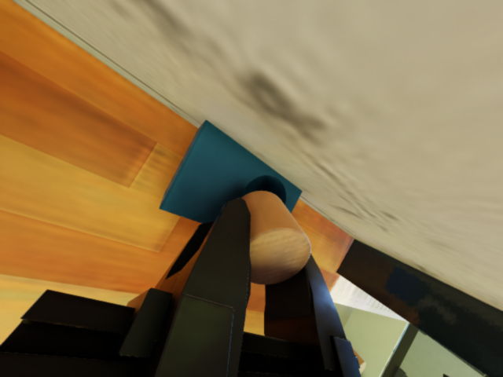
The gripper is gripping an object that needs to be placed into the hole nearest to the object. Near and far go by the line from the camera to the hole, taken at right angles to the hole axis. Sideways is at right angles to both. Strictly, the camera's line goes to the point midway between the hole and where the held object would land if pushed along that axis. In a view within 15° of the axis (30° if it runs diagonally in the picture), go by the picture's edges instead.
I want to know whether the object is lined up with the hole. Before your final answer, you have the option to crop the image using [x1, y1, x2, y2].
[190, 130, 340, 280]
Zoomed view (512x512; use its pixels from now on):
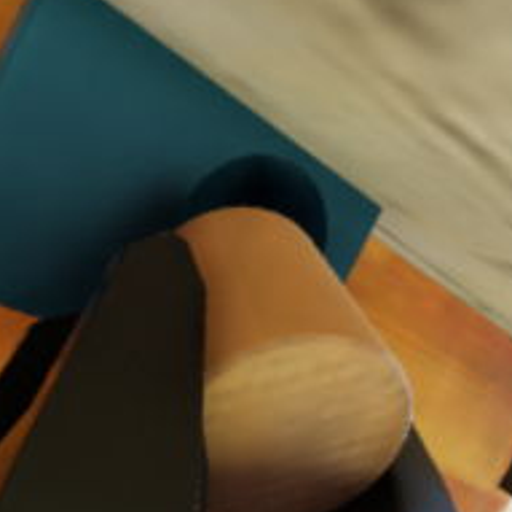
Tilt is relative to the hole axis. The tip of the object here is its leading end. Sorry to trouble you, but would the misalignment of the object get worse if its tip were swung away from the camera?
Yes
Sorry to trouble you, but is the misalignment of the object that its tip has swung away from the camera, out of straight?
Yes
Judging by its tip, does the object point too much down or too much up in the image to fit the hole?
up
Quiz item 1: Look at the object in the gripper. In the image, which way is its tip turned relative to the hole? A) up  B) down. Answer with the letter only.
A
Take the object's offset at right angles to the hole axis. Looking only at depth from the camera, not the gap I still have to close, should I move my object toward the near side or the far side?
Toward the far side.
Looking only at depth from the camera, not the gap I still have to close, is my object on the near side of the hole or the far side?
It's on the near side.
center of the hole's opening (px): (254, 242)
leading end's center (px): (231, 288)
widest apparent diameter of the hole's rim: 178 px
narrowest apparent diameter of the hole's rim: 148 px
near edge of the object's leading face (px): (160, 241)
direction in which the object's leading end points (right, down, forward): [-0.18, -0.42, 0.89]
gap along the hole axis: 5.4 mm
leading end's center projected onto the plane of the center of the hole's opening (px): (216, 277)
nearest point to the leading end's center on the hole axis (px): (271, 251)
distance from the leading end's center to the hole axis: 8.6 mm
